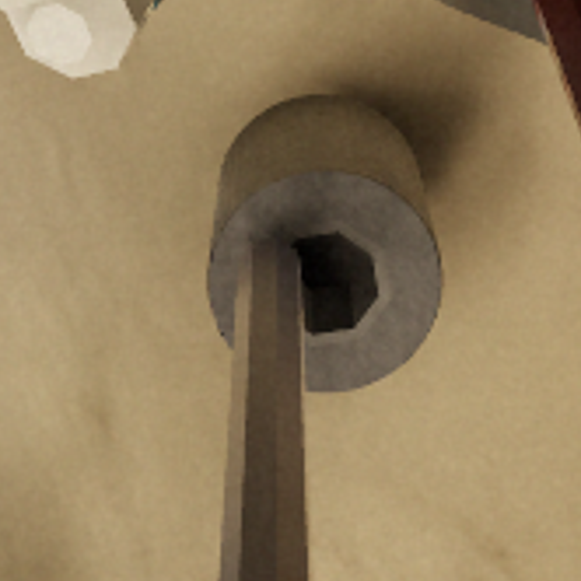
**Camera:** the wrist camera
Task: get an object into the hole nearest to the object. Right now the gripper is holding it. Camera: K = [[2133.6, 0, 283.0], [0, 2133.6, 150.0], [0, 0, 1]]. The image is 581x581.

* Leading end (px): [269, 265]
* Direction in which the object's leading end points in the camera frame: [0.00, -0.23, 0.97]

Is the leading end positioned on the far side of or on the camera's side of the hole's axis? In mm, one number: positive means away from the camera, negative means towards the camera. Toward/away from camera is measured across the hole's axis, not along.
-3.0

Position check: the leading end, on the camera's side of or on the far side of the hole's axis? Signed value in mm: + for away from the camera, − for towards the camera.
-3.0
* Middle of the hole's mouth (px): [325, 283]
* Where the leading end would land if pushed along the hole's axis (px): [270, 259]
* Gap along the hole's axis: 2.4 mm

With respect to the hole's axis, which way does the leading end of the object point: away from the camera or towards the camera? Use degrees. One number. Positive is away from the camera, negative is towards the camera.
1
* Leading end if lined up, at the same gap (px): [325, 290]
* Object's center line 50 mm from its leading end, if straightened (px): [265, 425]
